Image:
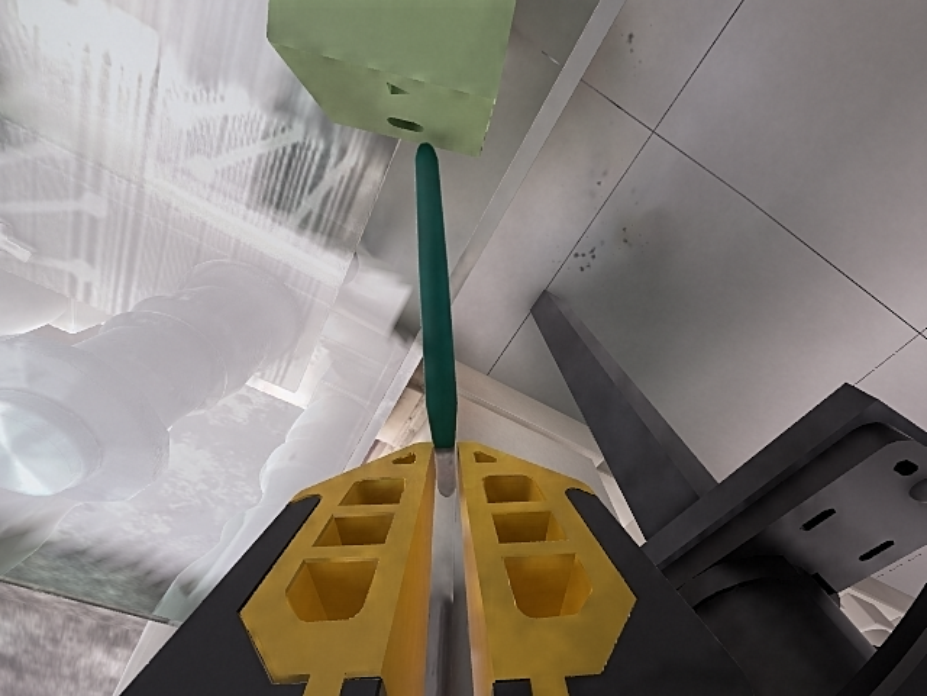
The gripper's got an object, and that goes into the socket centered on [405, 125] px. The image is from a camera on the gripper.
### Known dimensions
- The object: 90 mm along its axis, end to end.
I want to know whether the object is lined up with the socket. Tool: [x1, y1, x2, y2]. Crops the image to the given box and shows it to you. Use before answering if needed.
[350, 100, 550, 300]
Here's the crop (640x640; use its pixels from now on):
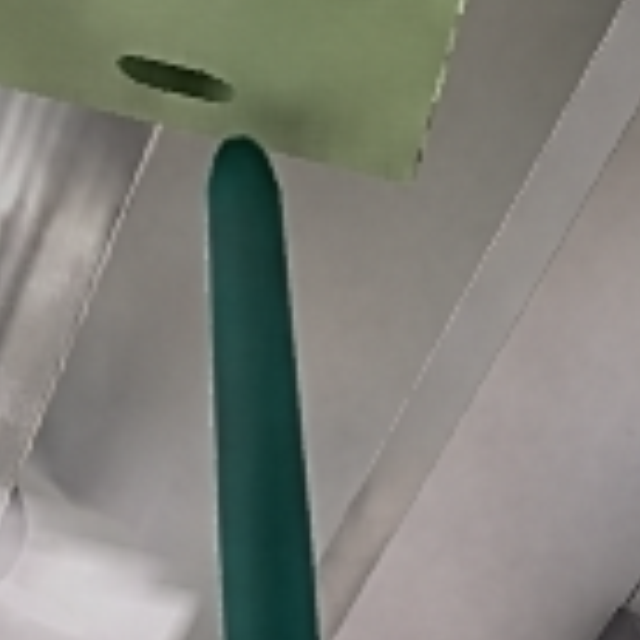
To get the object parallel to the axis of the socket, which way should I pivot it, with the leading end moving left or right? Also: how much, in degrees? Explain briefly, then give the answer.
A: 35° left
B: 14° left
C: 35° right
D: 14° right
Leading end at (239, 141)
30 mm back along its center line: (268, 580)
If it were straight, that would be at (169, 573)
The difference has a component of 98.0 px right
At about 13.34 px/mm, that's 98.0 / 13.34 = 7.3 mm
Its tail end leans asin(7.3 / 30) = 14° that way, so its leading end points left
=> D
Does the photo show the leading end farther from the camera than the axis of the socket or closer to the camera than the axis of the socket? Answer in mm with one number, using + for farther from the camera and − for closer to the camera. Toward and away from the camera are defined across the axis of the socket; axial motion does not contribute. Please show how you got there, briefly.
Leading end at (239, 141), socket at (177, 80)
Gap along the axis ≈ 1.7 mm
Pushed straight in, it lands at (244, 115)
Its miss has a component of 14.8 px farther from the camera
Scale that way ≈ 5.38 px/mm
Offset = 14.8 / 5.38 = 2.8 mm
=> 2.8
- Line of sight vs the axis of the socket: 72°
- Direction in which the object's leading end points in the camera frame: [-0.05, -0.97, -0.24]
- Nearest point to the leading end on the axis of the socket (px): (173, 108)
